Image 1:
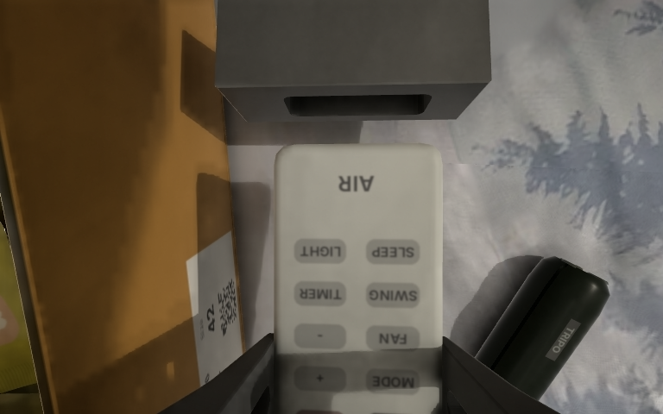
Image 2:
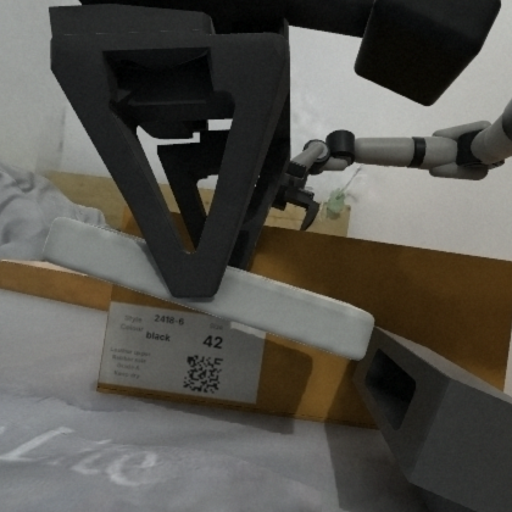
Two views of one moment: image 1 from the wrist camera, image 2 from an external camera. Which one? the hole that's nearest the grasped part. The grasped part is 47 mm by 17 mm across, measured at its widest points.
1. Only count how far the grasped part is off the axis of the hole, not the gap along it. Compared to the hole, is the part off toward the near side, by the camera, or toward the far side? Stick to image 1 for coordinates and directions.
Toward the near side, 15.4 mm.

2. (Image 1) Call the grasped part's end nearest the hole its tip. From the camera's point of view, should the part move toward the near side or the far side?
Toward the far side.

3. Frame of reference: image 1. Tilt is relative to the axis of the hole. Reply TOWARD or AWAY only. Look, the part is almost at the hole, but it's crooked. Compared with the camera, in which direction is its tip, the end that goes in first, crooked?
TOWARD

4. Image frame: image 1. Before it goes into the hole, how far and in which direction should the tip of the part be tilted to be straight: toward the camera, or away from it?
5° away from the camera
